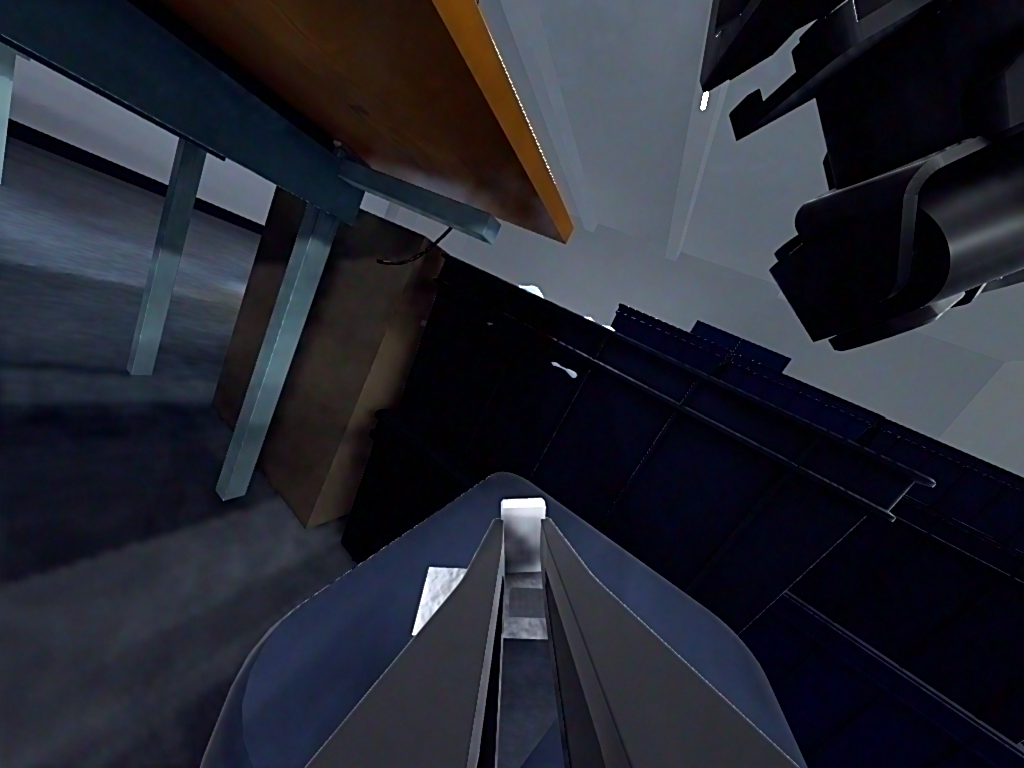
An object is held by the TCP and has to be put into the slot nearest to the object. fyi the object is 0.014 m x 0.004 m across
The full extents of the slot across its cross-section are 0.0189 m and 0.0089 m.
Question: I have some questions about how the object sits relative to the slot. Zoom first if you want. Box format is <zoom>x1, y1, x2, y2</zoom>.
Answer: <zoom>410, 460, 610, 660</zoom>
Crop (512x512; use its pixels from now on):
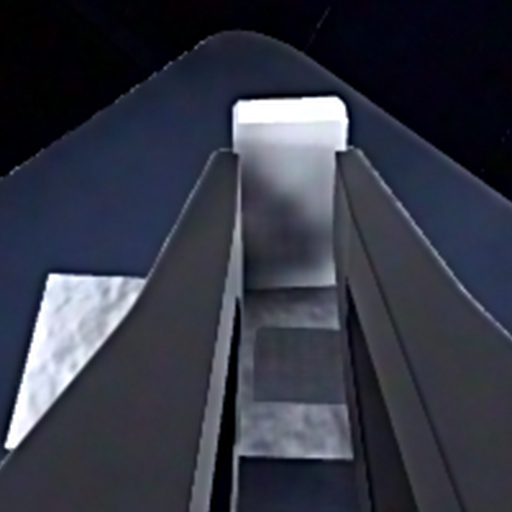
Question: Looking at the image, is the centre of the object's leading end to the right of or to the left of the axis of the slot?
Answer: left
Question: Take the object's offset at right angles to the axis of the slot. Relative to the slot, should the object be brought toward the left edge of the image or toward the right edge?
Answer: It should be brought toward the right edge.
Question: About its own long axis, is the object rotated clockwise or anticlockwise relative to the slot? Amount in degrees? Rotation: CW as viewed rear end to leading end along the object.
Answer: 1 degree anticlockwise
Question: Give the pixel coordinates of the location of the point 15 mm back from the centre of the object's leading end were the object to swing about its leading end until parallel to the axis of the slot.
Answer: [299, 196]
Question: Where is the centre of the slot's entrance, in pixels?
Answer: [327, 364]
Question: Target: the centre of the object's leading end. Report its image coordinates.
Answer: [289, 273]
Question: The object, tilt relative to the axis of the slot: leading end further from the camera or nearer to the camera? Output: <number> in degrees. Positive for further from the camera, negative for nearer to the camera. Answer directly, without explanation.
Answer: -3
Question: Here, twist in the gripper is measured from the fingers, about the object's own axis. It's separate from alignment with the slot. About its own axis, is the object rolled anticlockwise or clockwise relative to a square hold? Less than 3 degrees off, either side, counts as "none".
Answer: none
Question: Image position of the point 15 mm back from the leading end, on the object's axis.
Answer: [289, 188]
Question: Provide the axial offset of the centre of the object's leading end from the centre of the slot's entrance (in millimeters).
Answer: 2.6
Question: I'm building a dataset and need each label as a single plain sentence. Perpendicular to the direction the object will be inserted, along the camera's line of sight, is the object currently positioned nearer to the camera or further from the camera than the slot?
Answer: It is positioned further from the camera.
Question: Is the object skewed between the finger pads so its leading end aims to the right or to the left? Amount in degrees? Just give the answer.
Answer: 0 degrees
